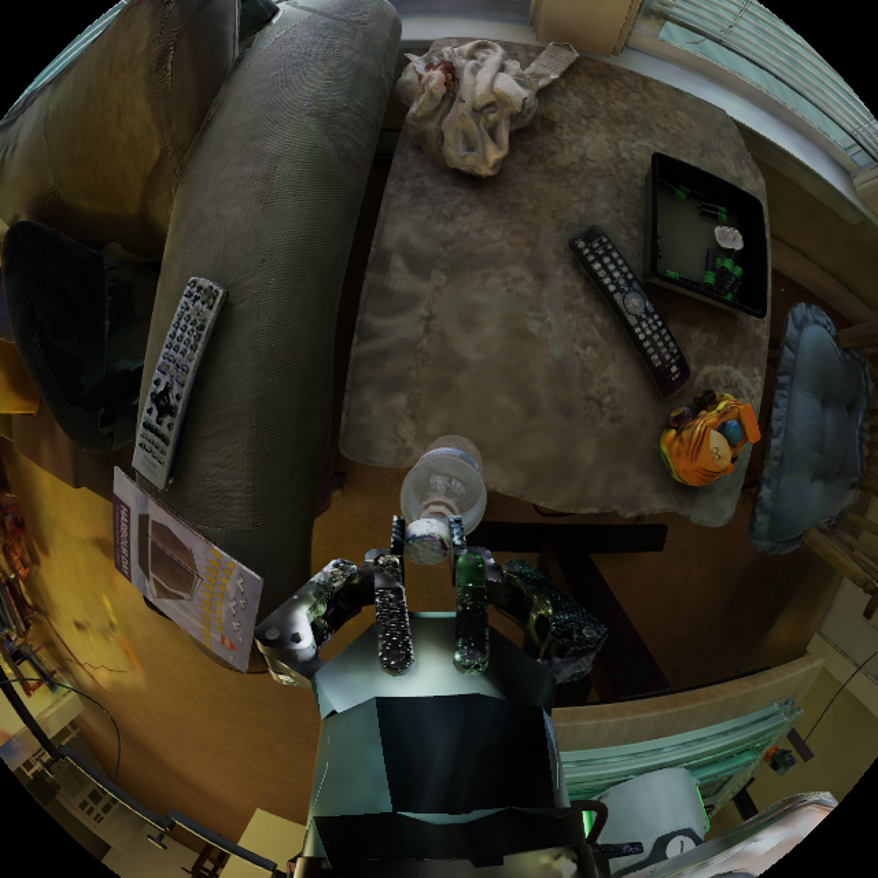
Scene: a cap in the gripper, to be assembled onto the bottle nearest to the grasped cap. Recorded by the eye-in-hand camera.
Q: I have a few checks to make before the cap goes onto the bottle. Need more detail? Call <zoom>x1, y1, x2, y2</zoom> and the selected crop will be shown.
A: <zoom>360, 460, 500, 600</zoom>
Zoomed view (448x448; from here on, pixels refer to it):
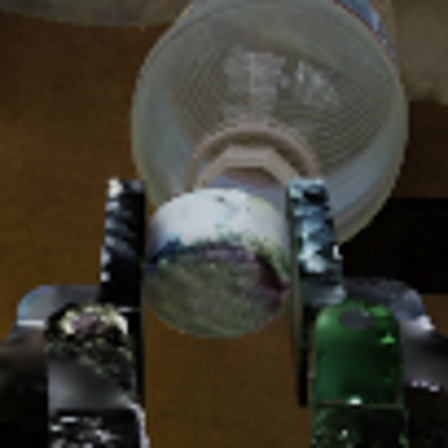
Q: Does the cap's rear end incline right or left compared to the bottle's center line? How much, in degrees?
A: 12° right
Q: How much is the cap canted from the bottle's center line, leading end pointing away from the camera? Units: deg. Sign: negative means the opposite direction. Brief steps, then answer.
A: Leading end at (218, 246)
10 mm back along its center line: (218, 286)
If it were straight, that would be at (210, 270)
The difference has a component of 15.4 px away from the camera
At about 5.34 px/mm, that's 15.4 / 5.34 = 2.9 mm
Its rear end leans asin(2.9 / 10) = 17° that way, so its leading end points towards the camera
Answer: -17
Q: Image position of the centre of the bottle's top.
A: (246, 208)
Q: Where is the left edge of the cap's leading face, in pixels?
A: (141, 235)
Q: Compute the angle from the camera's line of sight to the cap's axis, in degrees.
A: 43
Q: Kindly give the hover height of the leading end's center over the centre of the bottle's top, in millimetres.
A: 23.5
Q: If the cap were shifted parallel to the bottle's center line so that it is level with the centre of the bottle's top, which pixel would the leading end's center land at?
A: (232, 198)
